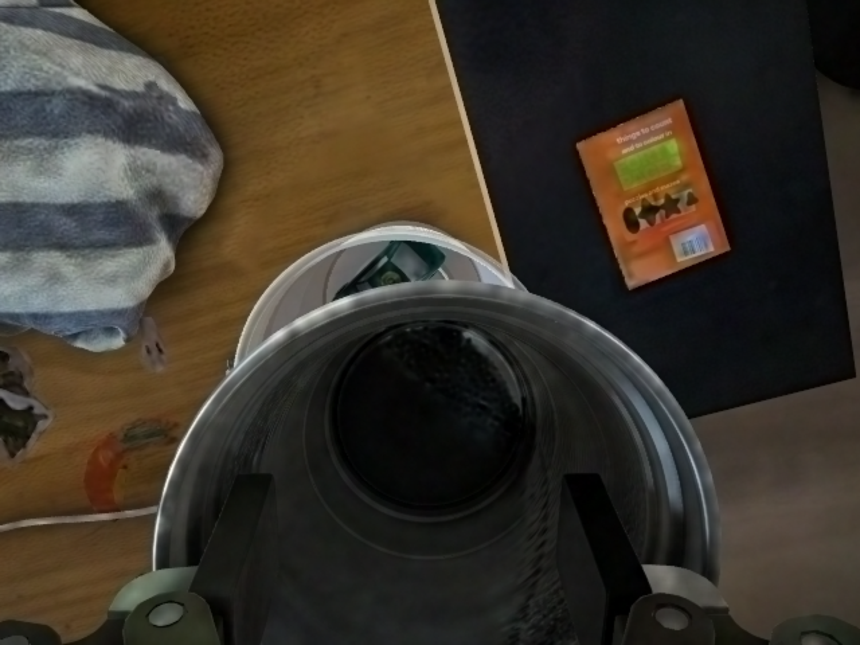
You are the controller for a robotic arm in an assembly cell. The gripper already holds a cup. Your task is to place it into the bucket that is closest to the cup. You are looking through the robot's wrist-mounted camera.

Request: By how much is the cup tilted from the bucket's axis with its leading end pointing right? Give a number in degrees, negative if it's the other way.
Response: 0
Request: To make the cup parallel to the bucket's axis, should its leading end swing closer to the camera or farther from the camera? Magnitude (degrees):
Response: 10° closer
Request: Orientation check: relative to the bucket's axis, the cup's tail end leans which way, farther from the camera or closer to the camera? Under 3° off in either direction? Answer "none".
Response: Closer
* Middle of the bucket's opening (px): (396, 393)
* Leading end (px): (428, 413)
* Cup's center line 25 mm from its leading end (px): (430, 430)
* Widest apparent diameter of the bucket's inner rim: 311 px
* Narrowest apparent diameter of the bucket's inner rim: 290 px
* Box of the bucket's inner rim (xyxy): [241, 240, 552, 532]
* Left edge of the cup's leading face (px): (331, 409)
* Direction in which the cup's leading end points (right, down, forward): [-0.02, -0.09, 1.00]
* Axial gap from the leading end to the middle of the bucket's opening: 18.3 mm
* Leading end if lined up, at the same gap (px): (394, 412)
